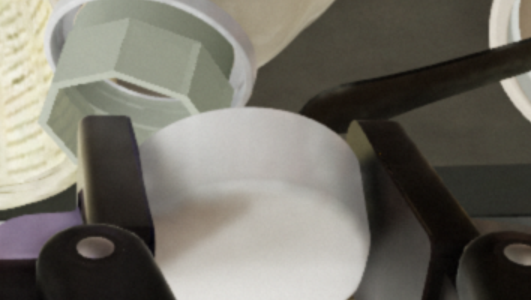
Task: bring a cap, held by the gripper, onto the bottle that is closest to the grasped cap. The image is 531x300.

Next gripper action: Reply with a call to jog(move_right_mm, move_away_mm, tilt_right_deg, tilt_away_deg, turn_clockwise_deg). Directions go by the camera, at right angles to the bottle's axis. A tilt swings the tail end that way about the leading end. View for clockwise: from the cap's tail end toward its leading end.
jog(-17.6, 5.7, -11, 8, 0)
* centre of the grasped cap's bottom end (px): [238, 189]
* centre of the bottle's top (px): [127, 133]
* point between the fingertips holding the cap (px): [231, 177]
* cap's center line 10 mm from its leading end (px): [242, 245]
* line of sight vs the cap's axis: 50°
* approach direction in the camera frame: [0.26, -0.81, 0.53]
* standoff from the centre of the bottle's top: 9 mm
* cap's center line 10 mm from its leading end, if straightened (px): [226, 249]
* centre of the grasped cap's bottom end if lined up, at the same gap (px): [114, 181]
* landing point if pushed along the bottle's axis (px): [248, 139]
